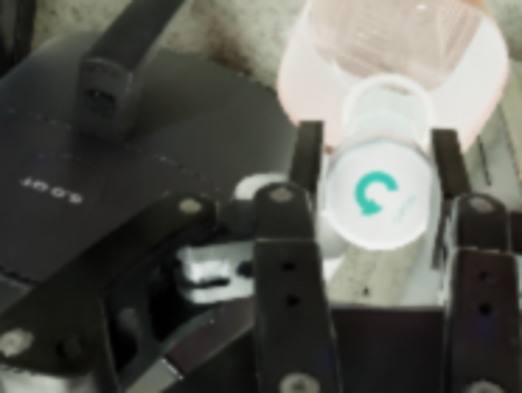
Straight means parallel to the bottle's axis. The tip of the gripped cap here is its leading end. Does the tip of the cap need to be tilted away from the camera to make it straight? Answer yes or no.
no
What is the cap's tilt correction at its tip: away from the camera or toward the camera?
The tip needs 19° toward the camera.
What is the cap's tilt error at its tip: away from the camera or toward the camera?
The tip is off by 19° away from the camera.
